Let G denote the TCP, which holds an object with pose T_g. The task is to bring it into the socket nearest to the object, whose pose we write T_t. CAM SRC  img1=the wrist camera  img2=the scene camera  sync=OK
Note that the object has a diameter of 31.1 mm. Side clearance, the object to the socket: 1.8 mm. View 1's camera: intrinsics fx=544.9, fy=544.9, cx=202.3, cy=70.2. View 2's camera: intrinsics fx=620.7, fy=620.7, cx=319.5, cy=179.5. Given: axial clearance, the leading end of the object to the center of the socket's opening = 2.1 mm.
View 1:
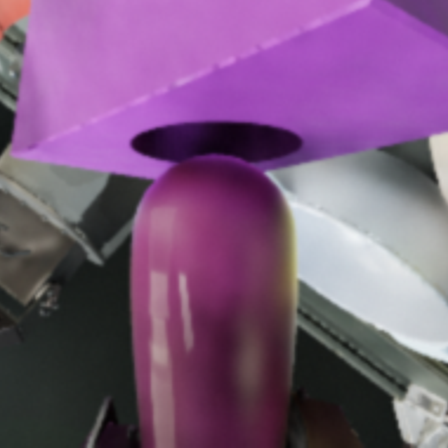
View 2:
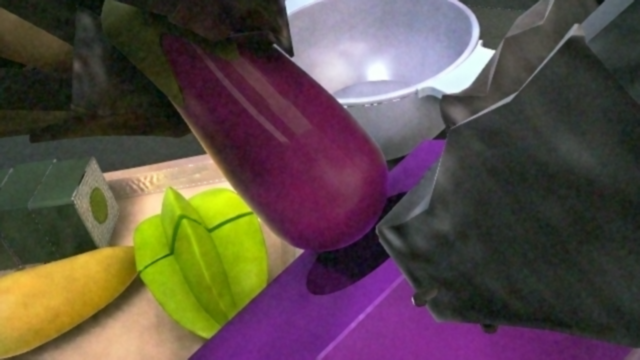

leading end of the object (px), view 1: (214, 158)
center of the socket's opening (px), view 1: (216, 146)
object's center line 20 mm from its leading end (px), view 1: (214, 261)
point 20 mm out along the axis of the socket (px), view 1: (217, 250)
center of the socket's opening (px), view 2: (364, 240)
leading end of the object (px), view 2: (362, 228)
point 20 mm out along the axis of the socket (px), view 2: (310, 175)
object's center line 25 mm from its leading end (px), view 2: (291, 152)
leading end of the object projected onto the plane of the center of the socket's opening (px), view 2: (367, 235)
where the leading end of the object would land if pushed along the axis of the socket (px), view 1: (214, 148)
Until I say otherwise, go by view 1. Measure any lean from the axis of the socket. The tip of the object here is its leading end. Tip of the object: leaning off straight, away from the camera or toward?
Away
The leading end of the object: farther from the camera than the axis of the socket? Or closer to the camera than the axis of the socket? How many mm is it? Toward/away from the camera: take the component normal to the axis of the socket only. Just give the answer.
1.9 mm farther
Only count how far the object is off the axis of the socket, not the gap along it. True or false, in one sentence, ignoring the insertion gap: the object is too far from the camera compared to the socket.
True, it is too far from the camera.
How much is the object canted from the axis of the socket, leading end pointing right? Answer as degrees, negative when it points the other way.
1
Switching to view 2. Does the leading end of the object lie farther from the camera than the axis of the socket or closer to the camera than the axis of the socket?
farther
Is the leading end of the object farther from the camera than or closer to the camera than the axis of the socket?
farther
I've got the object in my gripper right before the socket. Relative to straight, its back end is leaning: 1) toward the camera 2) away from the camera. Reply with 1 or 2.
1
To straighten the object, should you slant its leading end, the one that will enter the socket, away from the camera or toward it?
toward
